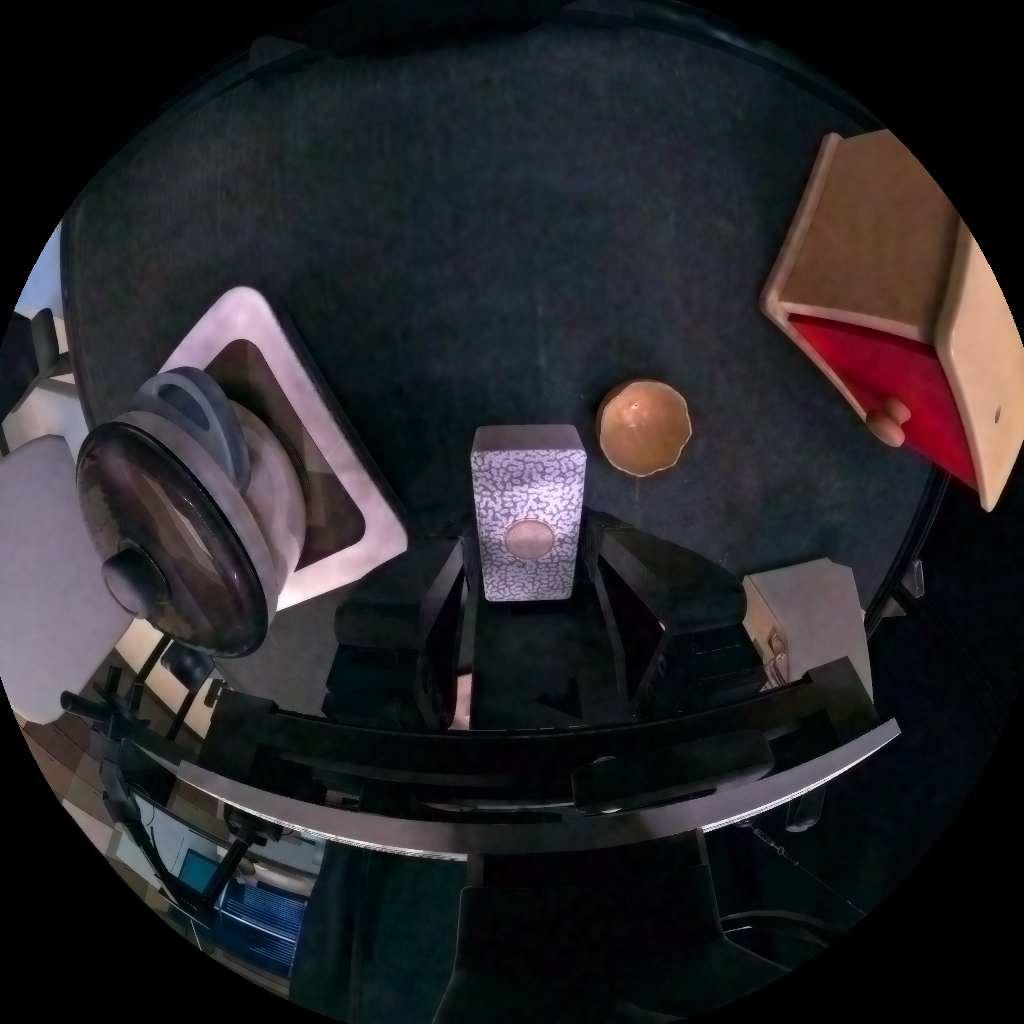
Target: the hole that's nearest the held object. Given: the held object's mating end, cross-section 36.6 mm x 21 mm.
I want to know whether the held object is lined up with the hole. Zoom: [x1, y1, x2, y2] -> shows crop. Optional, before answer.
[380, 410, 650, 680]
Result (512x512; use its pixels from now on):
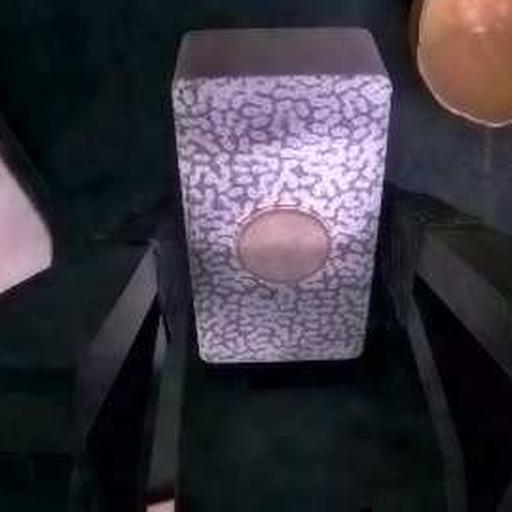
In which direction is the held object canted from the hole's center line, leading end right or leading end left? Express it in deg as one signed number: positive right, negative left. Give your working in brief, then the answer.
Leading end at [279, 328]
50 mm back along its center line: [281, 148]
If it were straight, that would be at [278, 135]
The difference has a component of 4.2 px right
At about 5.21 px/mm, that's 4.2 / 5.21 = 0.8 mm
Its back end leans asin(0.8 / 50) = 1° that way, so its leading end points left
=> -1
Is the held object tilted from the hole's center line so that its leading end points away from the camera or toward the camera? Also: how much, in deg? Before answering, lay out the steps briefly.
If it were straight, the held object would be seen about 48° from end-on
It's seen about 42° from end-on
Its back end leans 48 - 42 = 6° toward the camera, so its leading end points away from the camera
=> away, 6°
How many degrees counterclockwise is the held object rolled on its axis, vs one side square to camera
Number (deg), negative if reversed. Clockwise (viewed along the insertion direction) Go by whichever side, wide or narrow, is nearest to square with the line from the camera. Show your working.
Across its leading end, its midline runs from [203, 330] to [355, 325]
Square to the camera, that would run from [203, 327] to [356, 328]
So it's rolled about 3° counterclockwise
=> 3
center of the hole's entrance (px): [322, 353]
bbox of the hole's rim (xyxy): [243, 319, 407, 389]
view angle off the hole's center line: 46°
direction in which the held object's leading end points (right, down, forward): [0.02, 0.80, 0.60]
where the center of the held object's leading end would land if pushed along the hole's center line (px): [280, 354]
